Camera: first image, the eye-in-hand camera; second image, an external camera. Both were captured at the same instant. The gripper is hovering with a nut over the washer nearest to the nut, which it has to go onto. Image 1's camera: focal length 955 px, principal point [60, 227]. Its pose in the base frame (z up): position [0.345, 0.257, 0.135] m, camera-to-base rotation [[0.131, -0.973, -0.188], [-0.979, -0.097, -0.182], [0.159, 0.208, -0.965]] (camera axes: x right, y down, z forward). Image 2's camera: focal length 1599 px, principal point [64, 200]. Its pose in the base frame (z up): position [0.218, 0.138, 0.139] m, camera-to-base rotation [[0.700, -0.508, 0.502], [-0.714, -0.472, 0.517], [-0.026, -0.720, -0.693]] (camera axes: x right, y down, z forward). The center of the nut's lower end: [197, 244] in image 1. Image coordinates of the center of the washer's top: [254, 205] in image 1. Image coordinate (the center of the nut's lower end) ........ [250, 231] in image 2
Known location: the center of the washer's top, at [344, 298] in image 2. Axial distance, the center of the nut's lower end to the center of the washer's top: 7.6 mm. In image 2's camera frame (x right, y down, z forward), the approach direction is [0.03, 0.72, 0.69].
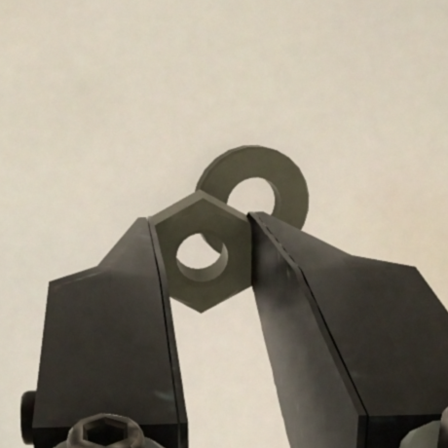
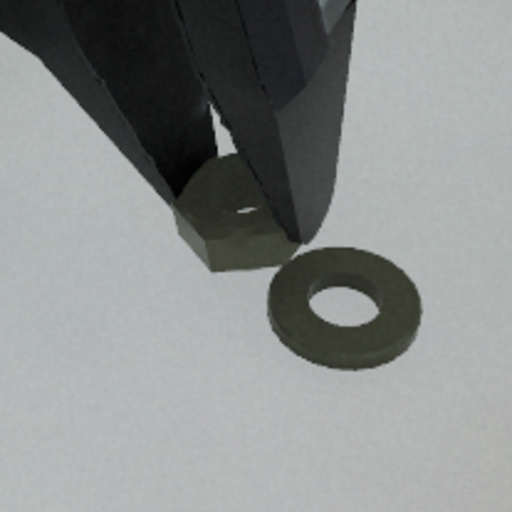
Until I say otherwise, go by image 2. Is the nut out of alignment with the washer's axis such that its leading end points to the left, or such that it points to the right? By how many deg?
Right, 12°
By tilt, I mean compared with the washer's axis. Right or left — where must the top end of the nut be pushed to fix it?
It must be pushed to the right.
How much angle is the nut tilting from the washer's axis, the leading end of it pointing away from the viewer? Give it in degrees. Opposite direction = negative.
-2
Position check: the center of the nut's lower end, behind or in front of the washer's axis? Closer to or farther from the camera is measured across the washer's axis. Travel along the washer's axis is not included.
Behind
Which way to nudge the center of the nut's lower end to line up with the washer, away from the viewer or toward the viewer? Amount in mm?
Toward, 1.5 mm
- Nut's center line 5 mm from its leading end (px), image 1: [201, 255]
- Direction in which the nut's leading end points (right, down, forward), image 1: [0.04, -0.28, 0.96]
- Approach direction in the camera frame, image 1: [-0.16, -0.21, 0.97]
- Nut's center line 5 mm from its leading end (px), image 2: [243, 198]
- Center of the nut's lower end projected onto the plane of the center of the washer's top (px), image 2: [246, 277]
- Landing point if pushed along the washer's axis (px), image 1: [182, 232]
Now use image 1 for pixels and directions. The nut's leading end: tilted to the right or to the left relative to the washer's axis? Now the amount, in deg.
Right, 12°
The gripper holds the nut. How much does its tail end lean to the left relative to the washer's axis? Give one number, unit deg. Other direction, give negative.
12
